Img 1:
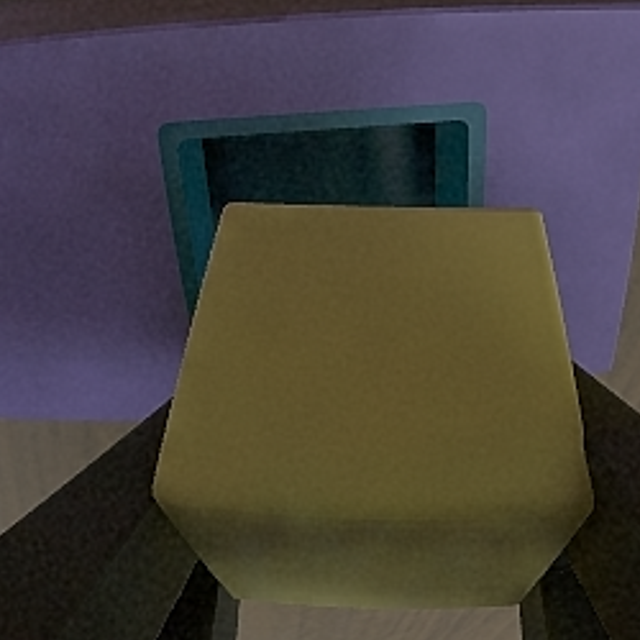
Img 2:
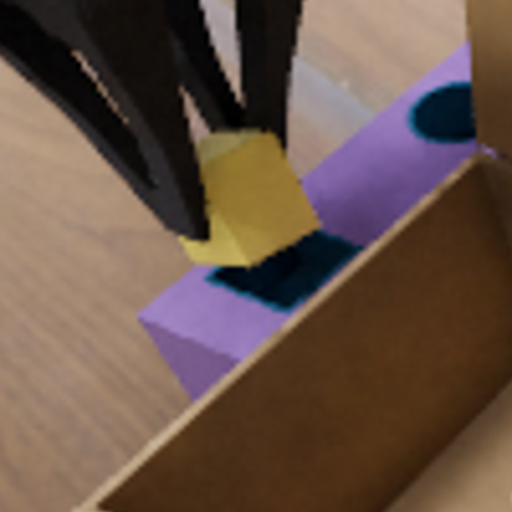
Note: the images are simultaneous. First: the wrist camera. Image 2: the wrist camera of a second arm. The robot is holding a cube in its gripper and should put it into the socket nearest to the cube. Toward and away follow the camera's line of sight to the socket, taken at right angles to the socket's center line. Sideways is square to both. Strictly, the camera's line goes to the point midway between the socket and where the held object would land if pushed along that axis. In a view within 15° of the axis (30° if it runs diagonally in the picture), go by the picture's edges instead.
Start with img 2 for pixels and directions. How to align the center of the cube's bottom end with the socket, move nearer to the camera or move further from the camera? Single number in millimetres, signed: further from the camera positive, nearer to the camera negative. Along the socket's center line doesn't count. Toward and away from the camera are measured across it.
1.8

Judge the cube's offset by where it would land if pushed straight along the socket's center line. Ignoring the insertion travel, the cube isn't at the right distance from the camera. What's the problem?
It's too close to the camera.

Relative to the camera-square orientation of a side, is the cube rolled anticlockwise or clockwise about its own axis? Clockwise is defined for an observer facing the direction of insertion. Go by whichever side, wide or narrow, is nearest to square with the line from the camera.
anticlockwise

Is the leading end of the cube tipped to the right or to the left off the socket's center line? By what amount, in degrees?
1° right

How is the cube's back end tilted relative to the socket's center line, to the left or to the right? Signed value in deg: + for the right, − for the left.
-1

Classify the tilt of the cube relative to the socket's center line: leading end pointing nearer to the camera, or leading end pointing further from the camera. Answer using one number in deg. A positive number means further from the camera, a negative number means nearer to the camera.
-20

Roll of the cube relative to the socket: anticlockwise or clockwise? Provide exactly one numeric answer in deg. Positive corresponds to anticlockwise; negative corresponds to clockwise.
-1

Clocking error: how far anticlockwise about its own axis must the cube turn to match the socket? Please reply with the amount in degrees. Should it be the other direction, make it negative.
1
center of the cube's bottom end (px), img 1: (381, 302)
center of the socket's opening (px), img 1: (331, 259)
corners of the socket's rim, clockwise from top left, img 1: (176, 139), (469, 119), (462, 352), (215, 374)
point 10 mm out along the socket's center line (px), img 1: (339, 314)
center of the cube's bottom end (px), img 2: (259, 246)
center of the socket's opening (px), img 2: (283, 263)
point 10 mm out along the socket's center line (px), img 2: (267, 232)
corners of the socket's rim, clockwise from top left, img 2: (209, 277), (279, 219), (356, 248), (287, 309)
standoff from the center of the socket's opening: 8.3 mm
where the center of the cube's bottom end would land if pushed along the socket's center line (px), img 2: (272, 271)
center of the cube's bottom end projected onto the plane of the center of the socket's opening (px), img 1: (370, 258)
